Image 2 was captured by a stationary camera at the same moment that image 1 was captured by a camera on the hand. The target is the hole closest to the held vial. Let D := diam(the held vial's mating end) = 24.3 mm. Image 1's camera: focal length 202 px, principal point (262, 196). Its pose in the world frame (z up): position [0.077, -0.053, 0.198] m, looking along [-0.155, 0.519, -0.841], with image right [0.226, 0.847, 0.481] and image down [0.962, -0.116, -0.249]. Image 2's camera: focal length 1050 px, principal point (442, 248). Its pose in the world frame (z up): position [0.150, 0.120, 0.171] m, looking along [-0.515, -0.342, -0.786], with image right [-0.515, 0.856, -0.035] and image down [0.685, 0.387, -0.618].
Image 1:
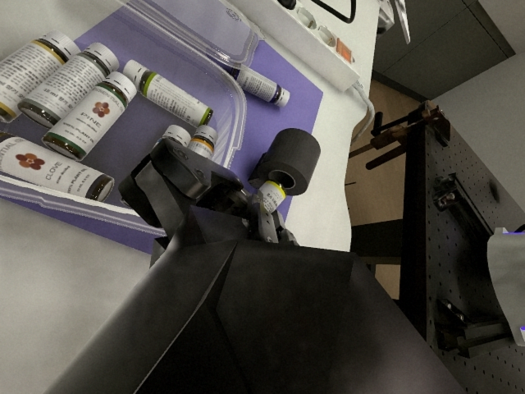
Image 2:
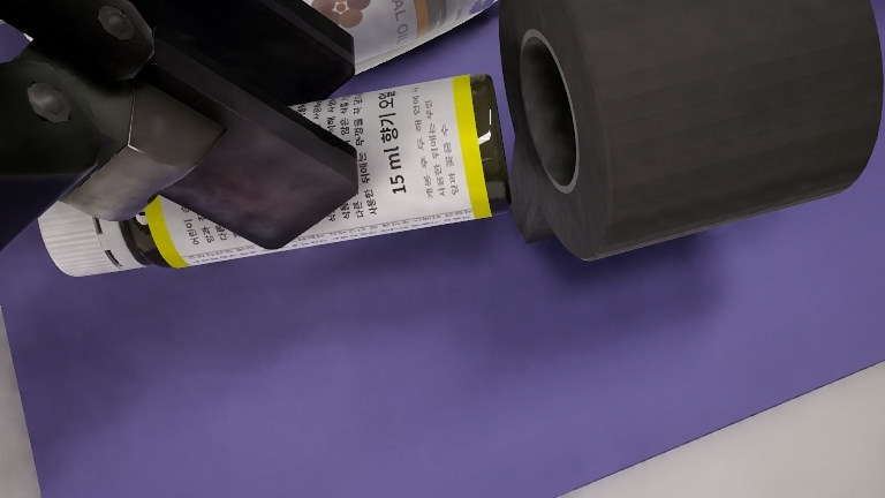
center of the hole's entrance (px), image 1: (281, 179)
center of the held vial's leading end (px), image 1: (277, 187)
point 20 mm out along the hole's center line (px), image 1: (274, 196)
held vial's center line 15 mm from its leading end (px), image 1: (267, 198)
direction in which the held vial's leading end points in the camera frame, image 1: [0.62, -0.67, 0.40]
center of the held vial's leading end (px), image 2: (502, 142)
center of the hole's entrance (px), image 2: (547, 112)
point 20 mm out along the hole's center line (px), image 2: (432, 140)
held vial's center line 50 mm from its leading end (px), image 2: (213, 189)
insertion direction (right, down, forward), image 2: [0.96, -0.25, 0.15]
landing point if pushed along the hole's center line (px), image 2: (548, 130)
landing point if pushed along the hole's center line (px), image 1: (280, 181)
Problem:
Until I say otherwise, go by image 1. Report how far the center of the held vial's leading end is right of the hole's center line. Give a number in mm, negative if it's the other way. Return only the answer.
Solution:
-0.6
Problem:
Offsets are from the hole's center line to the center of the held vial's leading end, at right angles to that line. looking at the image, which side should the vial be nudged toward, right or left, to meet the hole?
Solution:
right
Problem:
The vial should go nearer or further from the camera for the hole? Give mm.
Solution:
Nearer, 3.6 mm.
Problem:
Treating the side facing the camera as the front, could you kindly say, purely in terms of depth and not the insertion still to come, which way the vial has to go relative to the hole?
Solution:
Toward the front
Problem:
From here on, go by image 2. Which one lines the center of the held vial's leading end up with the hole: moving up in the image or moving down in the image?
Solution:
up
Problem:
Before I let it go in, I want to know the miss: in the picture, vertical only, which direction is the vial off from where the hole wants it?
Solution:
Down
